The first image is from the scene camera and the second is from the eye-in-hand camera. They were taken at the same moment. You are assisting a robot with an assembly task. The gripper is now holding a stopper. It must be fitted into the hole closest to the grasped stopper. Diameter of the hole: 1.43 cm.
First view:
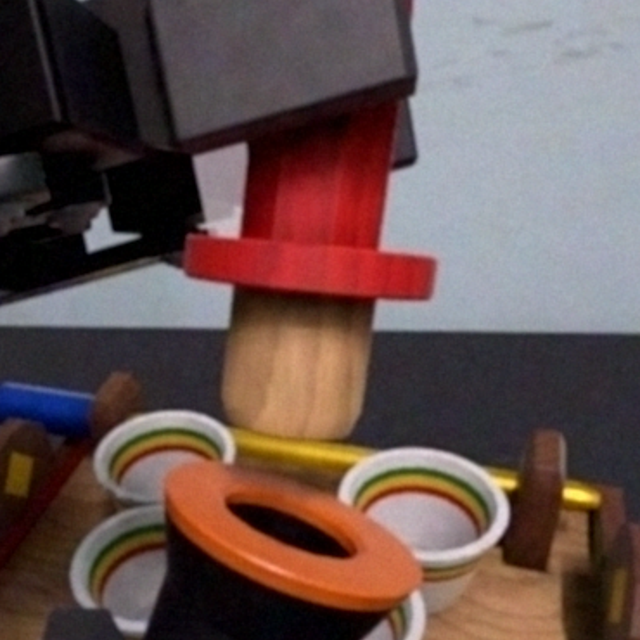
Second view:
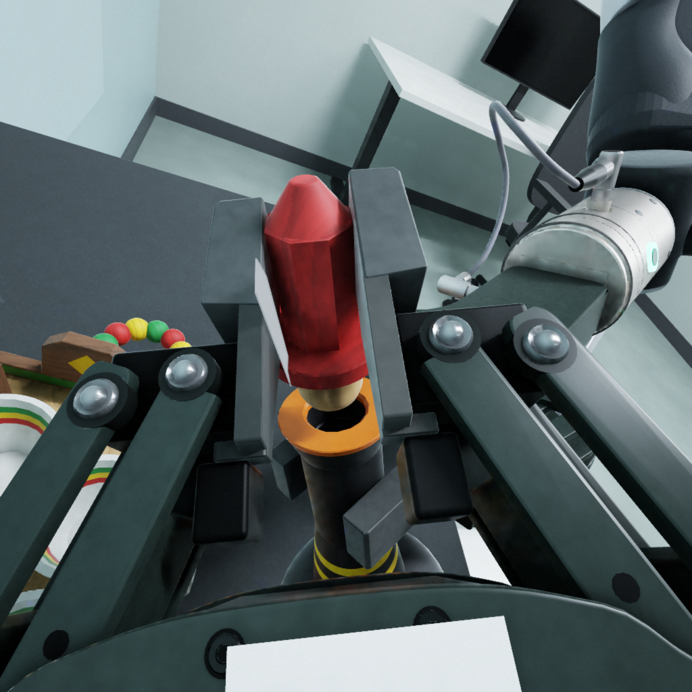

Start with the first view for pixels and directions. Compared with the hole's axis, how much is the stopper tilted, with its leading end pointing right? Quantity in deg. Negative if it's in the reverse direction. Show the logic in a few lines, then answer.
Leading end at [287, 425]
20 mm back along its center line: [312, 224]
If it were straight, that would be at [360, 234]
The difference has a component of 48.0 px left
At about 10.49 px/mm, that's 48.0 / 10.49 = 4.6 mm
Its tail end leans asin(4.6 / 20) = 13° that way, so its leading end points right
Final answer: 13
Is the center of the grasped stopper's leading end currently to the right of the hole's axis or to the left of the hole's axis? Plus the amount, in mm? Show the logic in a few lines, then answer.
Leading end at [287, 425], hole at [292, 518]
Gap along the axis ≈ 8.9 mm
Pushed straight in, it lands at [257, 503]
Its miss has a component of 37.5 px left
Scale that way ≈ 9.76 px/mm
Offset = 37.5 / 9.76 = 3.8 mm
Final answer: left, 3.8 mm
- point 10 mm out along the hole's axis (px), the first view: [326, 430]
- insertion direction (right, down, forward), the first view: [-0.31, 0.92, 0.24]
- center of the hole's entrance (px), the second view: [335, 408]
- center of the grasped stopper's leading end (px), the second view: [330, 388]
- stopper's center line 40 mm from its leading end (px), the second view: [308, 216]
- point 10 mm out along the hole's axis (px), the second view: [330, 374]
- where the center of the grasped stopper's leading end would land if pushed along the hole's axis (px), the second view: [335, 419]
